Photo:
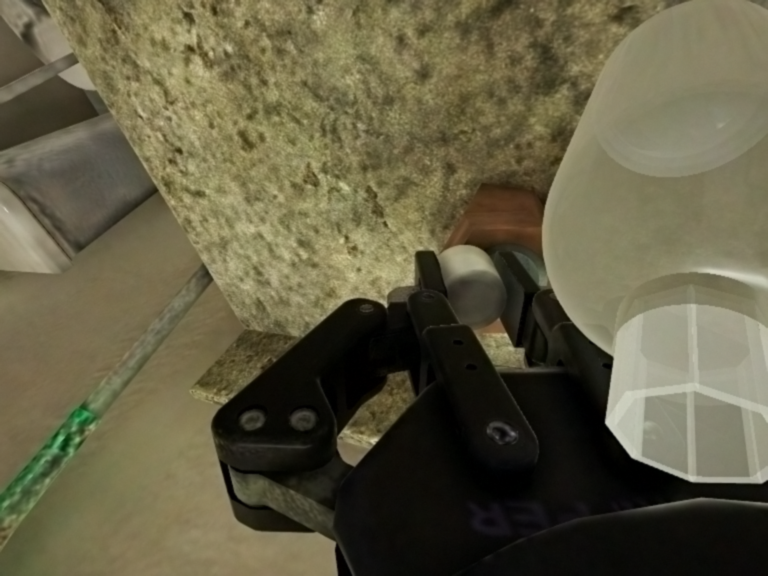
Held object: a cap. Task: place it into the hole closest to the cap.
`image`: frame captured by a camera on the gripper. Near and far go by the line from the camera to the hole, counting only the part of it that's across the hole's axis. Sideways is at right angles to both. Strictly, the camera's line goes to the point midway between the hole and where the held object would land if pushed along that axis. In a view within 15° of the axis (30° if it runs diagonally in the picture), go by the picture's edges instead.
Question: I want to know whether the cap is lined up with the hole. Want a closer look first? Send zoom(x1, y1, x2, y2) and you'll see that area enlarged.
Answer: zoom(360, 150, 600, 390)
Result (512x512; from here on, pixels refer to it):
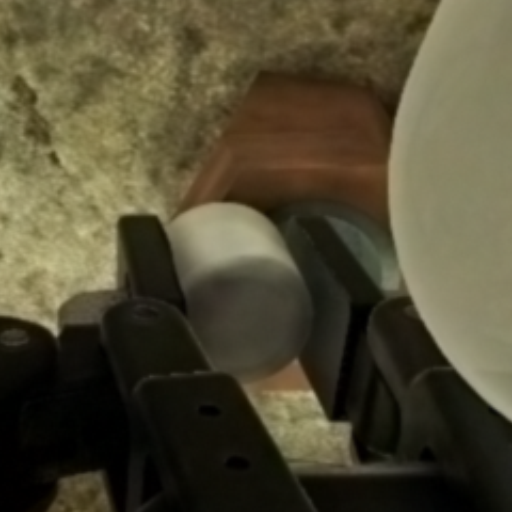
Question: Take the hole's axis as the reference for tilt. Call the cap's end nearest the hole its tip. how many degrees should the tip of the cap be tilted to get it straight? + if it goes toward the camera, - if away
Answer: -4°
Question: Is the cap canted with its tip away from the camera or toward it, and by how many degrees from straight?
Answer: Tip toward the camera, 4°
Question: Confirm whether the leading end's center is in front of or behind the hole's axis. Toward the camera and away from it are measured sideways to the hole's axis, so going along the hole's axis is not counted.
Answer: in front
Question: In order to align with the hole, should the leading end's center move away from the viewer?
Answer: yes
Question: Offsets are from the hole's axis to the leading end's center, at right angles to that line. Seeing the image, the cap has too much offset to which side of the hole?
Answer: The left
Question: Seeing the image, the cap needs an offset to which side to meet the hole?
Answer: The right
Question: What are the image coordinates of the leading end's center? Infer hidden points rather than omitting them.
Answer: (216, 266)
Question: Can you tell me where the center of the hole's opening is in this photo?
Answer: (307, 285)
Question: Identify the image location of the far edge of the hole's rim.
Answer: (333, 343)
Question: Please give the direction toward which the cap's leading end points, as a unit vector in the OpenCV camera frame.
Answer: [0.01, -0.46, 0.89]
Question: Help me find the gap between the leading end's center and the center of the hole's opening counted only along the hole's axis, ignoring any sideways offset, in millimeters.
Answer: 9.0 mm
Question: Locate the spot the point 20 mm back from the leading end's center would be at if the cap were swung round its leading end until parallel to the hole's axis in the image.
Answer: (232, 309)
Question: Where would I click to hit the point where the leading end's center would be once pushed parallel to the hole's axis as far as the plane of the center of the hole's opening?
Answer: (210, 249)
